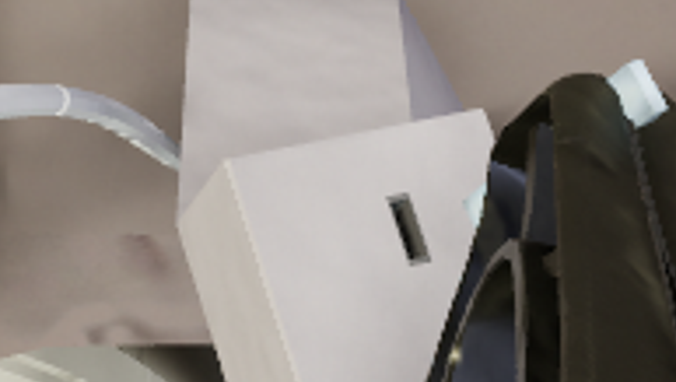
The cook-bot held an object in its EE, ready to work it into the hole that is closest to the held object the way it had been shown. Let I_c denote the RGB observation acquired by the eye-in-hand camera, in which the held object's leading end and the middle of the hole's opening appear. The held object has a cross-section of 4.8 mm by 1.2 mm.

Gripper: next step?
Twist the object 7.0 deg clockwise, as seen from its rear end. Shift the object 5.5 mm left. Then push it straight in.
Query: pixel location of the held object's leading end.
(478, 224)
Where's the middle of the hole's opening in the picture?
(408, 229)
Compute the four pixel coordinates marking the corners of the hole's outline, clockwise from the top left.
(389, 202), (408, 198), (428, 255), (409, 260)
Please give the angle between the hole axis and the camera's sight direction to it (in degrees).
28.7 deg
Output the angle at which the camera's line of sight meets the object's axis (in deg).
30.4 deg
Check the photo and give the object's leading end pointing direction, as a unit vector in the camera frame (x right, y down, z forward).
[-0.40, 0.33, 0.85]
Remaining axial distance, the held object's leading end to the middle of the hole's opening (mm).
2.7 mm
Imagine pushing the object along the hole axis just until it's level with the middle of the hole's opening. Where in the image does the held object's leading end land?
(466, 234)
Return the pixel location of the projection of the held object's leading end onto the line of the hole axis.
(419, 219)
